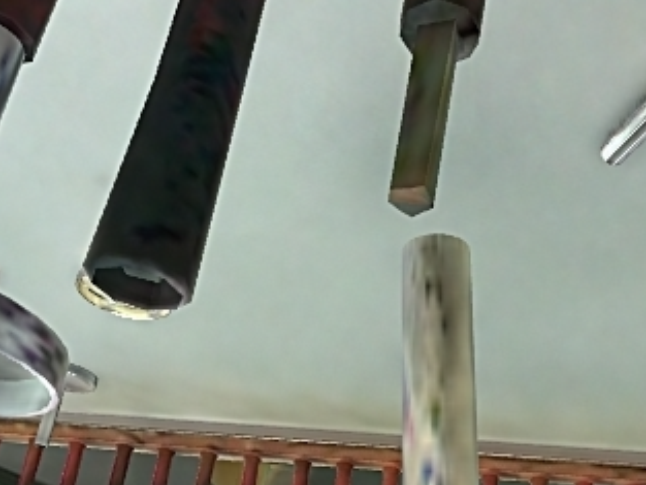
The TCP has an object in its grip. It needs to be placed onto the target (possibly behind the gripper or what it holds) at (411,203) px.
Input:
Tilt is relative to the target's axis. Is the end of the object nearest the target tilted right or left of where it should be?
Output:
left
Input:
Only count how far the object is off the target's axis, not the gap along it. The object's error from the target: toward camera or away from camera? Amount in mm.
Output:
Away from camera, 4 mm.
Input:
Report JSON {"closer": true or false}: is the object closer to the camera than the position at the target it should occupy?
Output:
{"closer": false}
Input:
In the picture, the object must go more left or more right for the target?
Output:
More left
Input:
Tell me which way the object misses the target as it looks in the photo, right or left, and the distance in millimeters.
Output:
Right, 5 millimeters
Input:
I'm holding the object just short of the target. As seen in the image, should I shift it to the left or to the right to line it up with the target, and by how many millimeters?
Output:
To the left, 5 mm
